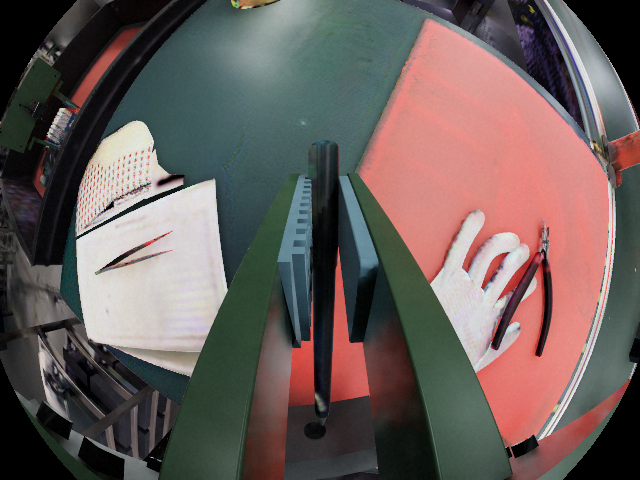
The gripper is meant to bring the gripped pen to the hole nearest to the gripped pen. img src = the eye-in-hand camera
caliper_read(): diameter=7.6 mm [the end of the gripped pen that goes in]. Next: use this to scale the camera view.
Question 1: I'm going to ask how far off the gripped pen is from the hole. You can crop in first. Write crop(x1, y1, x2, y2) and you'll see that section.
crop(260, 360, 360, 460)
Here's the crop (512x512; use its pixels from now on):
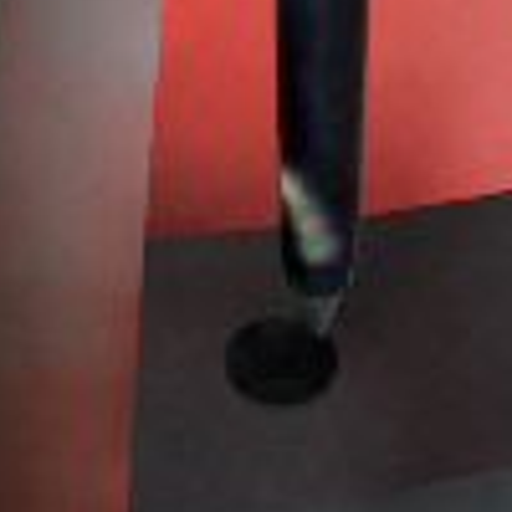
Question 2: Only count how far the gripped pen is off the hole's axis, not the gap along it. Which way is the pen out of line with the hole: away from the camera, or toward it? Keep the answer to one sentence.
It is out of line away from the camera.
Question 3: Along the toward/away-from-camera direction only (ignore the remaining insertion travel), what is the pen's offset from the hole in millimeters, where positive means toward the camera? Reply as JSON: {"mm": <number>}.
{"mm": -2.6}
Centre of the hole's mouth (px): (280, 361)
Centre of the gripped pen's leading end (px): (317, 332)
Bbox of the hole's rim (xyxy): [222, 317, 337, 406]
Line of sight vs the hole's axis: 29°
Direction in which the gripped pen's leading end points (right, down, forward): [0.00, 0.97, 0.26]
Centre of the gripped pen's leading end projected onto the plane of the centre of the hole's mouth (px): (317, 343)
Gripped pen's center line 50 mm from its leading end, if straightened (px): (322, 49)
